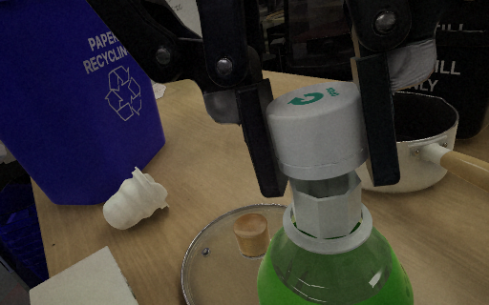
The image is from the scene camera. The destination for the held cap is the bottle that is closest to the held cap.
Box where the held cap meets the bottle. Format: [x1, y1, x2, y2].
[230, 90, 400, 260]
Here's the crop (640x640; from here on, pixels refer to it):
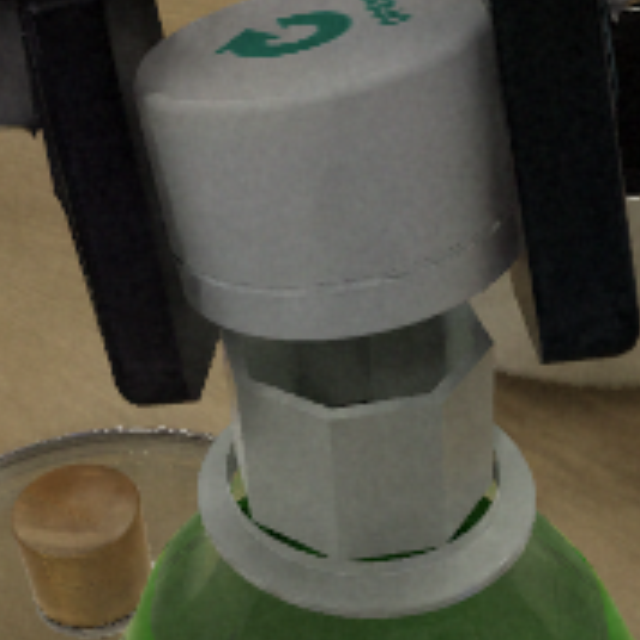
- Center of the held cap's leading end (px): (345, 248)
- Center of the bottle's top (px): (349, 332)
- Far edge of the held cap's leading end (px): (342, 178)
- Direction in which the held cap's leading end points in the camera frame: [0.27, 0.87, 0.41]
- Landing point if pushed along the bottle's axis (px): (350, 331)
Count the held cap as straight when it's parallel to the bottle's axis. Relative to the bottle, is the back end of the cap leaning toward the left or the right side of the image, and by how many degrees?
Toward the left side, 6 degrees
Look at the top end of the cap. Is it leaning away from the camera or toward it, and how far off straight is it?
Away from the camera, 4 degrees
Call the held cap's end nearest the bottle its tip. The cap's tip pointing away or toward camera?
toward
